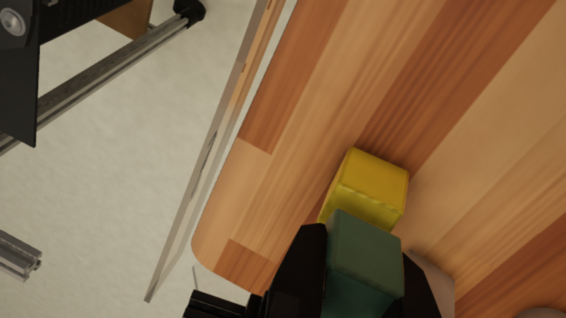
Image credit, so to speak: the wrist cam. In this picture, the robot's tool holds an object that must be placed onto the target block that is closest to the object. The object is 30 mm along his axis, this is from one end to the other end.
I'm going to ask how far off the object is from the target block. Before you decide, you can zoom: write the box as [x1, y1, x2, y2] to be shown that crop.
[210, 88, 440, 318]
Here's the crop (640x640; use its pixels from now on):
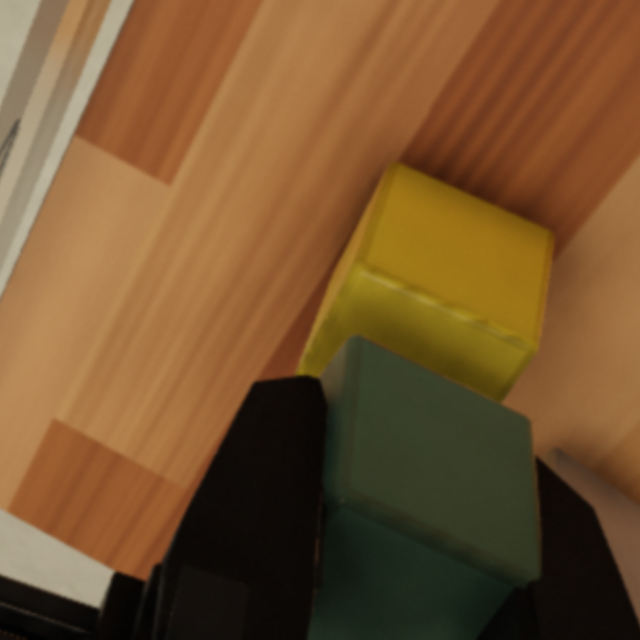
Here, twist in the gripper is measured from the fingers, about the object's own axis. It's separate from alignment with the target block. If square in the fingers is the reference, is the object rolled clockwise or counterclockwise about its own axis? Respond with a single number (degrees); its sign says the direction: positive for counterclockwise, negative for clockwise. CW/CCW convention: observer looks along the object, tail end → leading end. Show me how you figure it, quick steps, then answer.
Across its leading end, its midline runs from (302, 391) to (479, 476)
Square in the fingers, that would run from (296, 401) to (486, 467)
So it's rolled about 9° clockwise
Answer: -9
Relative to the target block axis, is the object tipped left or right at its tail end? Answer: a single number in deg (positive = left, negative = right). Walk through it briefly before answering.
Leading end at (391, 434)
20 mm back along its center line: (384, 547)
If it were straight, that would be at (361, 543)
The difference has a component of 22.5 px right
At about 8.1 px/mm, that's 22.5 / 8.1 = 2.8 mm
Its tail end leans asin(2.8 / 20) = 8° that way, so its leading end points left
Answer: -8
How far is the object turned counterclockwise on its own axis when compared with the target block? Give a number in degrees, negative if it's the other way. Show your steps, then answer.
Across its leading end, its midline runs from (302, 391) to (479, 476)
Matched to the target block, that would run from (296, 400) to (486, 467)
So it's rolled about 8° clockwise
Answer: -8
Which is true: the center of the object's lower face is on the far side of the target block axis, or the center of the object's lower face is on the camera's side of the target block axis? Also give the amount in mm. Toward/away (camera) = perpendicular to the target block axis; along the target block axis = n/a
0.3 mm to the camera's side
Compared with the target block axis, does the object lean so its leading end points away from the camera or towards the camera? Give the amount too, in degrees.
1° away
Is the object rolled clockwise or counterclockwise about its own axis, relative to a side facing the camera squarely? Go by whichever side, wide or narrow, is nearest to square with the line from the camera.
clockwise
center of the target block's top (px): (408, 371)
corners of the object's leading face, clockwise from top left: (352, 325), (537, 415), (426, 531), (256, 451)
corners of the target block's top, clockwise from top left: (352, 263), (542, 349), (458, 470), (287, 391)
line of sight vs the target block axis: 42°
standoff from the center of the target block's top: 13.6 mm
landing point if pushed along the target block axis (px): (409, 370)
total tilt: 8°
